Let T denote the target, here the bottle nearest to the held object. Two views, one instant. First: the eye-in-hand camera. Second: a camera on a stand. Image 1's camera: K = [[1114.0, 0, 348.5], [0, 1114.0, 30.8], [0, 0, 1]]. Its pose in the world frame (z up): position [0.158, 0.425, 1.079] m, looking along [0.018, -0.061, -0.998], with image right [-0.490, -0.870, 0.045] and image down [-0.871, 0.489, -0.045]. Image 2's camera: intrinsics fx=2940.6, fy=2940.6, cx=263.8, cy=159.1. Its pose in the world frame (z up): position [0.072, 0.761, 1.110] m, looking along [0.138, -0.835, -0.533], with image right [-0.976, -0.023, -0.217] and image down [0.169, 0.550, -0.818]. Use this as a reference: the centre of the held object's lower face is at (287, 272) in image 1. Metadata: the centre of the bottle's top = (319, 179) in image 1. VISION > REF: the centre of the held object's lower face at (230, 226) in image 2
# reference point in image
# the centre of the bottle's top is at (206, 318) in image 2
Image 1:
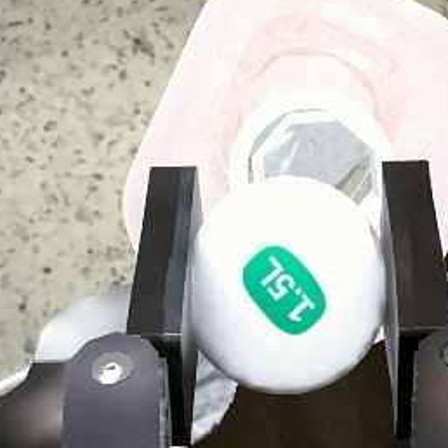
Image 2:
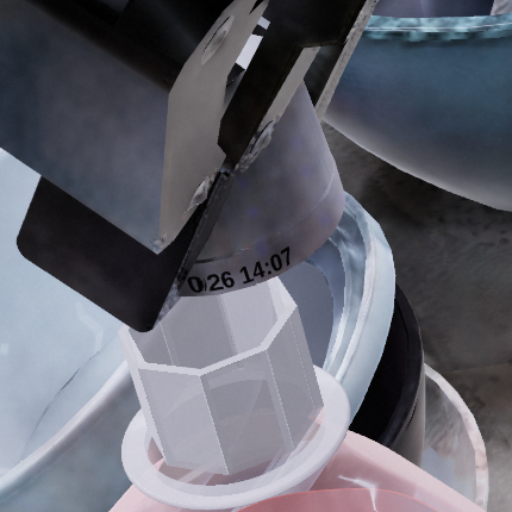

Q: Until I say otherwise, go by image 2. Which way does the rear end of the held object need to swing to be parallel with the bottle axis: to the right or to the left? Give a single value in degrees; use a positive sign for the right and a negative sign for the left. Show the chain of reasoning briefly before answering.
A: Leading end at (230, 226)
10 mm back along its center line: (210, 165)
If it were straight, that would be at (213, 164)
The difference has a component of 2.5 px to the left
At about 7.67 px/mm, that's 2.5 / 7.67 = 0.3 mm
Its rear end leans asin(0.3 / 10) = 2° that way, so its leading end points to the right
Answer: 2
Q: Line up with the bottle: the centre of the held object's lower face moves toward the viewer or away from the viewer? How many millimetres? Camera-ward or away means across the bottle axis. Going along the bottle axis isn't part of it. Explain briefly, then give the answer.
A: Leading end at (230, 226), bottle at (206, 318)
Gap along the axis ≈ 22.1 mm
Pushed straight on, it lands at (266, 357)
Its miss has a component of 53.5 px toward the viewer
Scale that way ≈ 4.21 px/mm
Offset = 53.5 / 4.21 = 12.7 mm
Answer: 12.7 mm away
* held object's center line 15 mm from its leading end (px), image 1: (286, 286)
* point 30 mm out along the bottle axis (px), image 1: (322, 195)
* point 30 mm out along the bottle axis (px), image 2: (155, 142)
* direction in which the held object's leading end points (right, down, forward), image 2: [0.25, 0.82, 0.52]
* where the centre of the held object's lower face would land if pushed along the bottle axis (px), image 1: (289, 252)
